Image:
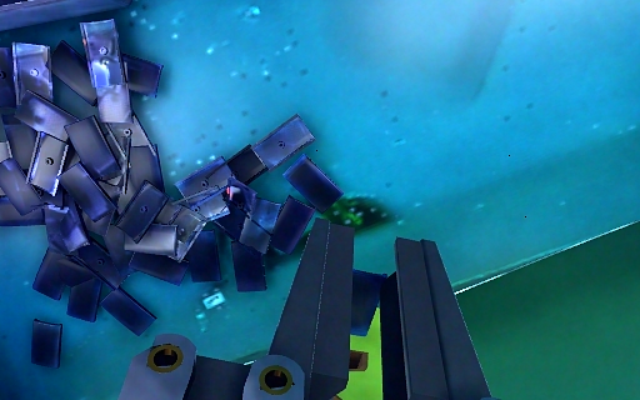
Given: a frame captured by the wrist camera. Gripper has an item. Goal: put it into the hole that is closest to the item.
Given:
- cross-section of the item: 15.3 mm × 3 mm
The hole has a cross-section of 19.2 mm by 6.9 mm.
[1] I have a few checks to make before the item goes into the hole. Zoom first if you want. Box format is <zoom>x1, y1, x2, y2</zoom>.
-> <zoom>240, 220, 410, 390</zoom>
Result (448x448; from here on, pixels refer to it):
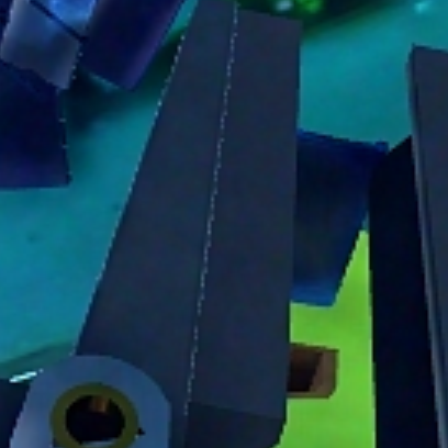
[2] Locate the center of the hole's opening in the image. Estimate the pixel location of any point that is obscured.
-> (253, 364)
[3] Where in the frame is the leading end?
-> (276, 294)
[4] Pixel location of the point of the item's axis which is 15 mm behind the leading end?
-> (302, 212)
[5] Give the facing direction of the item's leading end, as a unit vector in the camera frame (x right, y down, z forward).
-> [-0.19, 0.84, 0.51]
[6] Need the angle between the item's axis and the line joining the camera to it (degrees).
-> 44.5
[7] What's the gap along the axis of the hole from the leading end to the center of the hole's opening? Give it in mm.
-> 12 mm
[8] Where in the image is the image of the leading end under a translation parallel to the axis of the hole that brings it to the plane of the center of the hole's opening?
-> (263, 338)
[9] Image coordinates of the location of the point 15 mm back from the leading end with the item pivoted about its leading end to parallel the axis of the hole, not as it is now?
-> (294, 231)
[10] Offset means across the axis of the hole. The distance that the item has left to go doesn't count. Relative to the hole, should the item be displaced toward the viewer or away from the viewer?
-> Toward the viewer
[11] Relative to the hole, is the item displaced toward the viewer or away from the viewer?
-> Away from the viewer
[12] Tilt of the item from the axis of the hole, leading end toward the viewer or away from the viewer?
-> toward
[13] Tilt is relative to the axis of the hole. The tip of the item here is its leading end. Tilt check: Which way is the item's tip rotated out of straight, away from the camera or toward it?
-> The tip is rotated 12.7° toward the camera.
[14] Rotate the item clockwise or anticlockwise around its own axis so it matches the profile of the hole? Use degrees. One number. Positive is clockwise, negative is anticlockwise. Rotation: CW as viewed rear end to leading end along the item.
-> -1.0
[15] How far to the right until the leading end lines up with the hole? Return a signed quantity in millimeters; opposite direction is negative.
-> 0
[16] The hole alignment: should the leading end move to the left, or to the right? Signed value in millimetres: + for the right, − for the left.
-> 0
